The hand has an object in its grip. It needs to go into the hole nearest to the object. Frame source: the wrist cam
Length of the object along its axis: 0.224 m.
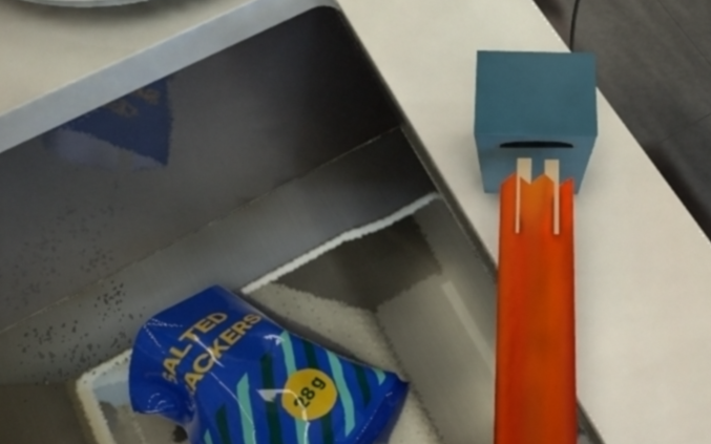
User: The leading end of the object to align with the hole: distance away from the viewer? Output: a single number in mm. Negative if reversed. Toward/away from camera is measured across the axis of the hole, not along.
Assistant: -1.5
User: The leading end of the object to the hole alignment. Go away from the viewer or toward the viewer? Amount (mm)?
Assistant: toward, 1.5 mm
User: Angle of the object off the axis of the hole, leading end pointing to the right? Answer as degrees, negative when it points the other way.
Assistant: 1
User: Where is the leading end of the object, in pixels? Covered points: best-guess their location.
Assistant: [537, 160]
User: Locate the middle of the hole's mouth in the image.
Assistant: [536, 144]
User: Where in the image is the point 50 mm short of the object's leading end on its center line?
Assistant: [536, 298]
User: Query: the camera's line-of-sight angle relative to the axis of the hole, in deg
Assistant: 63 degrees
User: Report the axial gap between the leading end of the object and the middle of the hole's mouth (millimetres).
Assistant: 5.5 mm
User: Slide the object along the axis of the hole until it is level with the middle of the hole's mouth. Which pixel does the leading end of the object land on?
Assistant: [537, 146]
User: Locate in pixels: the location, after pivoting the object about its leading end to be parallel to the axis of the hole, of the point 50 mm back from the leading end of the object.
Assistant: [538, 298]
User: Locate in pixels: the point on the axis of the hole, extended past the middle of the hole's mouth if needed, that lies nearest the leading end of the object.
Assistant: [536, 158]
